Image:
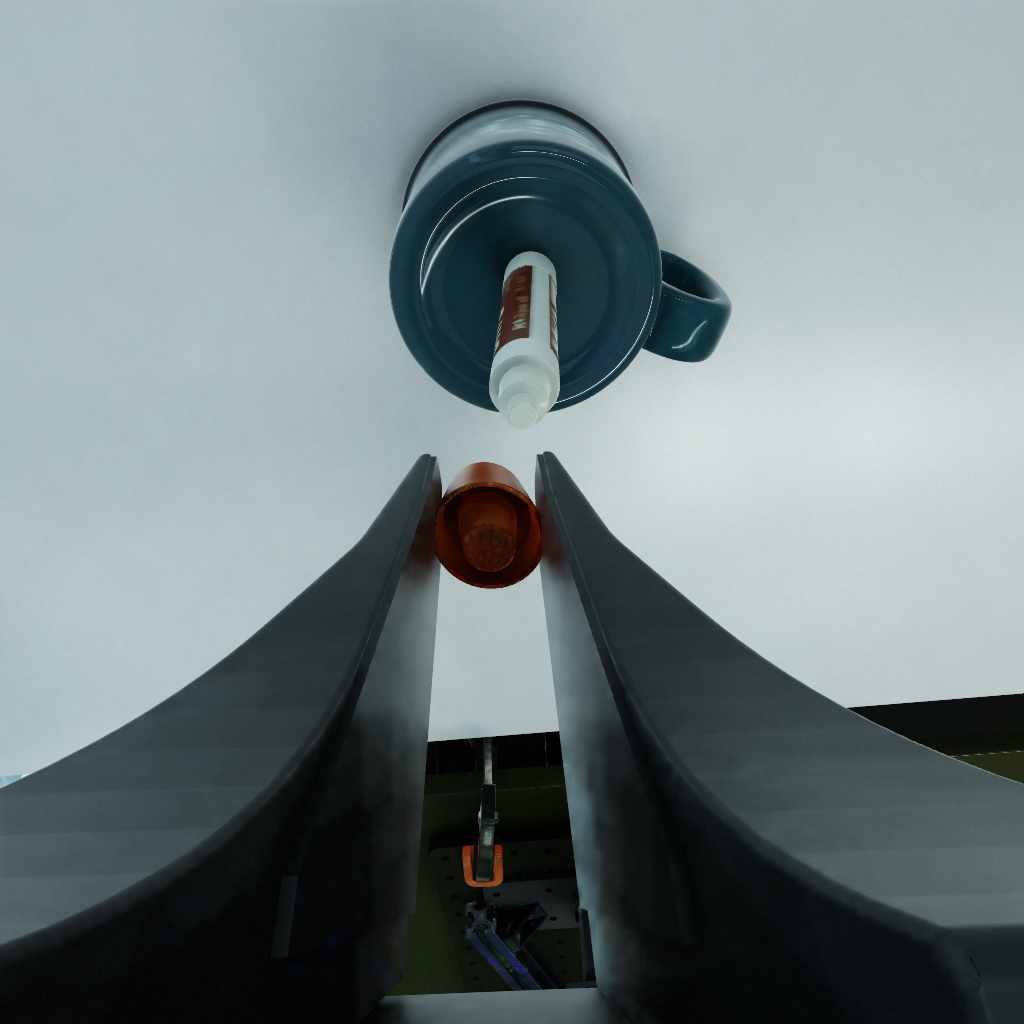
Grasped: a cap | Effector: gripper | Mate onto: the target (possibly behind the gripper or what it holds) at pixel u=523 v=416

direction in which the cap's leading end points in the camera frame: [0.01, -0.33, 0.94]
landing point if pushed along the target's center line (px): x=488, y=424
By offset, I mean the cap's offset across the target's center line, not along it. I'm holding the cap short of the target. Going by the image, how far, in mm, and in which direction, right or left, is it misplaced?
7.8 mm, left
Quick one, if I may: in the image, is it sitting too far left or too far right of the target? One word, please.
left
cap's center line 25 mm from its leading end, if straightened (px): x=484, y=581
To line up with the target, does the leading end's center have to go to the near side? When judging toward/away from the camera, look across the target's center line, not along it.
yes
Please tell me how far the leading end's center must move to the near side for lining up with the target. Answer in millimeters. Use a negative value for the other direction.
1.7
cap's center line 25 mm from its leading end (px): x=480, y=548
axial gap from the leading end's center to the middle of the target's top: 31.2 mm
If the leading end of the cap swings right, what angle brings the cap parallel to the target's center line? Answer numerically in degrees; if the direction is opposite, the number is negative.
-1
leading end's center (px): x=486, y=498
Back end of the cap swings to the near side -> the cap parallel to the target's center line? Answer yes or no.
no
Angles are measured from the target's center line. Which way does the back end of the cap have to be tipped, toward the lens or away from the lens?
Away from the lens
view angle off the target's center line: 26°
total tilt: 14°
